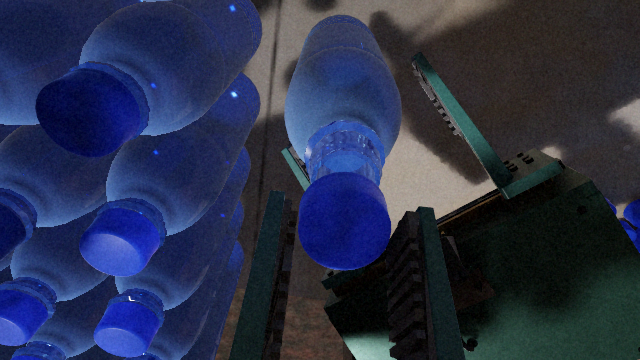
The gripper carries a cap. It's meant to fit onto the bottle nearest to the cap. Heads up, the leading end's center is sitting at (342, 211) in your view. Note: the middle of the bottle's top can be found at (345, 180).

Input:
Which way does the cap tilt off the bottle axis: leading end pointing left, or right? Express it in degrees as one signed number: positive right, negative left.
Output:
-2
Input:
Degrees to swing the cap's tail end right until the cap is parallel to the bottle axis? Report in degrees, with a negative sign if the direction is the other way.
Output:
-2
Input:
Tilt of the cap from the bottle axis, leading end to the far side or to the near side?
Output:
Far side
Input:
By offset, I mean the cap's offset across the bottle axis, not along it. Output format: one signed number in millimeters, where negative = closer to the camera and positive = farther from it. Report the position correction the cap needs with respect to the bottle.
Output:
-5.2
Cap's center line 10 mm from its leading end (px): (344, 228)
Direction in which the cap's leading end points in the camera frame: [0.01, -0.42, 0.91]
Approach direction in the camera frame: [0.04, -0.53, 0.85]
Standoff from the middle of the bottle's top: 11.0 mm
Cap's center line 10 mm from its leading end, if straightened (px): (343, 231)
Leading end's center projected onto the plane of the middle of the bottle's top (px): (342, 193)
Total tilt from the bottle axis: 7°
